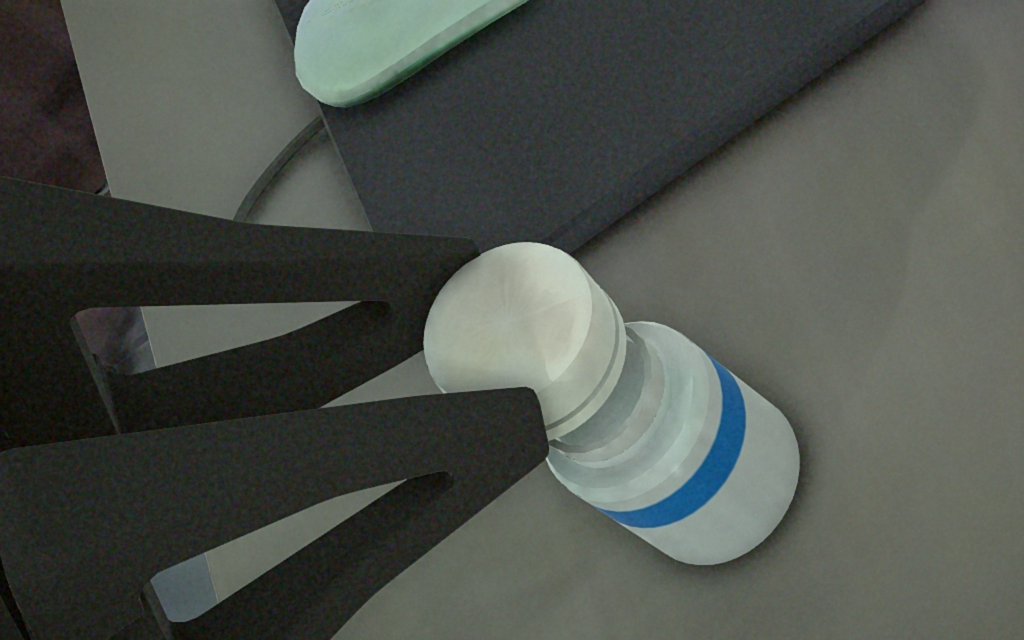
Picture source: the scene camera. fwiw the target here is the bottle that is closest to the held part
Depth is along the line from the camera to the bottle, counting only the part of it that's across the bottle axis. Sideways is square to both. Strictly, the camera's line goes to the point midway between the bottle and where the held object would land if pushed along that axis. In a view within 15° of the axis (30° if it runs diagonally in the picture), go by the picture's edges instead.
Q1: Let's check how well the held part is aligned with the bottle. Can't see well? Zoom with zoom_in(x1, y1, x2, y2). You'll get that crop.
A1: zoom_in(330, 210, 690, 570)
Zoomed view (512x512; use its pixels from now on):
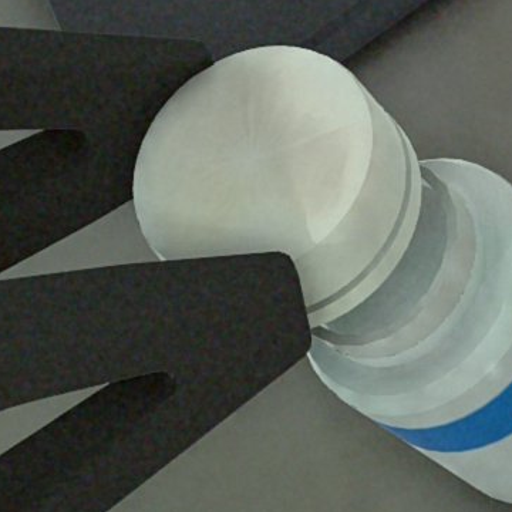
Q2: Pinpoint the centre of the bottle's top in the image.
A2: [370, 251]
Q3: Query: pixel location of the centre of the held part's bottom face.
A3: [297, 212]
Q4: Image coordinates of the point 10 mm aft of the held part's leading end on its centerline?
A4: [258, 168]
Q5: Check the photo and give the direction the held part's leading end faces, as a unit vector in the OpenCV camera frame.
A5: [0.40, 0.45, 0.80]
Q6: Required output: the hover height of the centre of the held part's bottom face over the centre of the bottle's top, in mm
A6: 8.6
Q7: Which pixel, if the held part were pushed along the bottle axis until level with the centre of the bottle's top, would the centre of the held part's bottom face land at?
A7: [342, 245]
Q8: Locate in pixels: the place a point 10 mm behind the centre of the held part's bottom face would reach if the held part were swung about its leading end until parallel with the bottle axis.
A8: [243, 173]
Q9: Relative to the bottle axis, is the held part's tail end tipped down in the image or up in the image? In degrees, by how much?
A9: 7° up
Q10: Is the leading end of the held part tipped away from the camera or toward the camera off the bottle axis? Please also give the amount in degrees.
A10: 7° away
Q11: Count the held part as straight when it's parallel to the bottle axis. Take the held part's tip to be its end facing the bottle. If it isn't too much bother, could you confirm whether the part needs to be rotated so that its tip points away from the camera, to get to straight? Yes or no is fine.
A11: No
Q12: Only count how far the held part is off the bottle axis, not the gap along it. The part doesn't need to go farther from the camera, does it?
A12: No, it doesn't.
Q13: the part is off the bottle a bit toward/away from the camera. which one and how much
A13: away, 3.6 mm
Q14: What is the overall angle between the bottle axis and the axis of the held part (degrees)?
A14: 10
